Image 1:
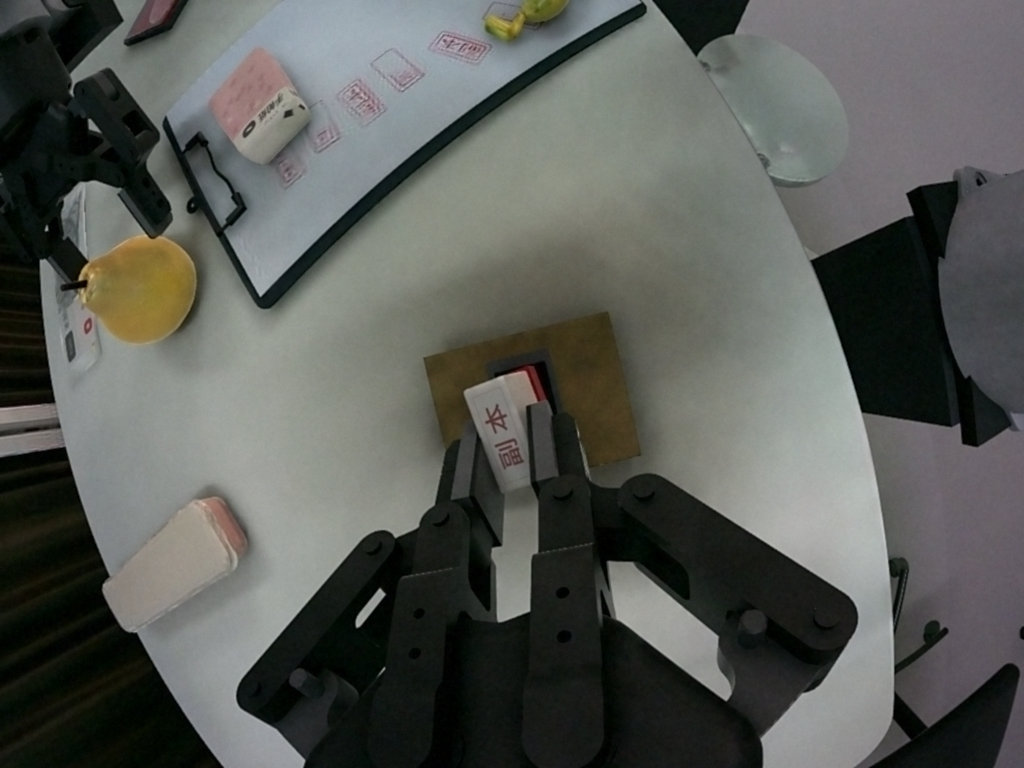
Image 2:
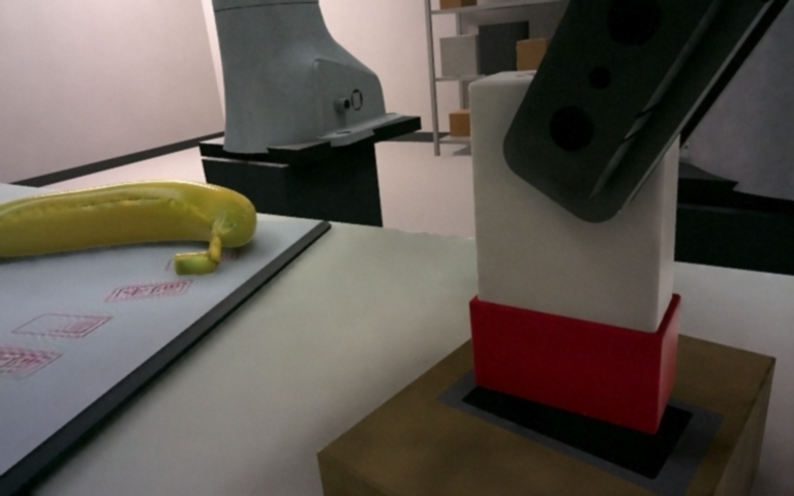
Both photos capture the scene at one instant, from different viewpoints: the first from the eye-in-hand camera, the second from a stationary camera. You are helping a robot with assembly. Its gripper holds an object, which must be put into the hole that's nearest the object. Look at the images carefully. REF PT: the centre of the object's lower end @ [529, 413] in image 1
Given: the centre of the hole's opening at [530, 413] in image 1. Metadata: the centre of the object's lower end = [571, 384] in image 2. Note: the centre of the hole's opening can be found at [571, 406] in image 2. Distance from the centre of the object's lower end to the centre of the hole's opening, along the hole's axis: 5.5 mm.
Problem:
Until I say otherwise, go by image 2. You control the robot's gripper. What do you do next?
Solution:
Twist the object 7.1° clockwise, as seen from its tail end. Then slide it straight in.
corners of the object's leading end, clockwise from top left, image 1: [494, 380], [533, 365], [564, 446], [524, 460]
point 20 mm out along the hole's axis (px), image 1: [526, 417]
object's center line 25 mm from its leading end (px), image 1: [521, 420]
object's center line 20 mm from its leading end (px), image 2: [571, 300]
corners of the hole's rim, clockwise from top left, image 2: [459, 400], [513, 354], [694, 413], [654, 480]
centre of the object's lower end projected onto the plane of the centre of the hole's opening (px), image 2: [571, 406]
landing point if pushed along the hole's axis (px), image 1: [530, 412]
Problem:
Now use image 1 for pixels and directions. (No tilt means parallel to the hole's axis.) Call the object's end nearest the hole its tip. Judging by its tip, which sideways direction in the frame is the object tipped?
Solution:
Right
